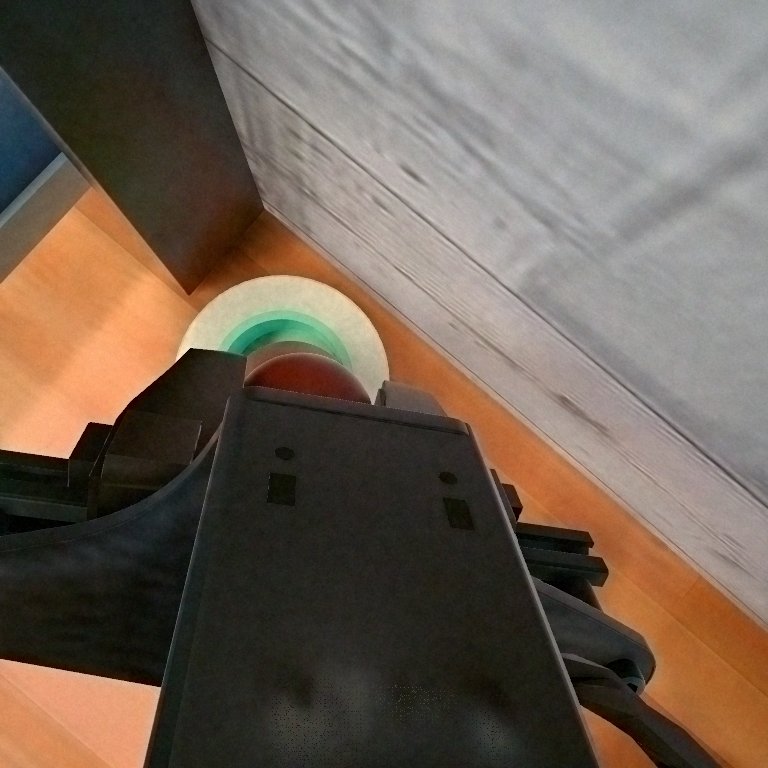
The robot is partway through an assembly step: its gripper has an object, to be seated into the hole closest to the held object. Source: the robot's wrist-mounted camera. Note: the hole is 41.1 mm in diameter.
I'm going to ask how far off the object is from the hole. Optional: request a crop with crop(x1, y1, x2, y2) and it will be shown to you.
crop(120, 240, 460, 580)
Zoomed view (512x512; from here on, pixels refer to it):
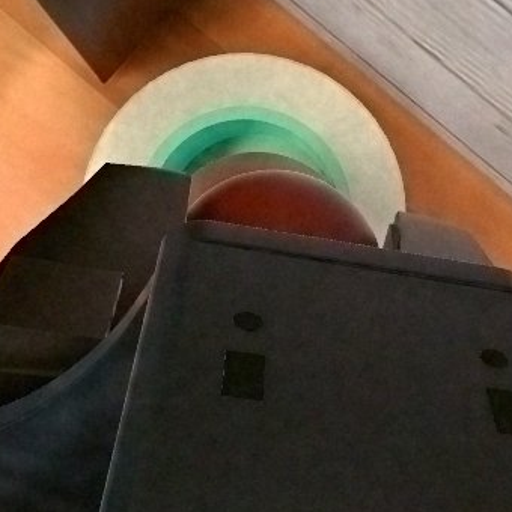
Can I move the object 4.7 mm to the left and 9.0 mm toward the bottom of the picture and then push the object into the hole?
No. That move goes the wrong way. Swing the object's rear end 7 deg to the left and 6 deg toward the top of the picture, pivoting on its leading end. Shift the object 4.7 mm to the left and 9.0 mm toward the top of the picture. Then push it straight in.
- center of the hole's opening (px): (244, 212)
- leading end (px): (257, 251)
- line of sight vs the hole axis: 6 deg
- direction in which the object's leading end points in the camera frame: [-0.18, -0.04, 0.98]
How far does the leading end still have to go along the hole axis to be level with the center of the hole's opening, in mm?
Unclear from nearly end-on: roughly 11 to 35 mm. A side view would help.
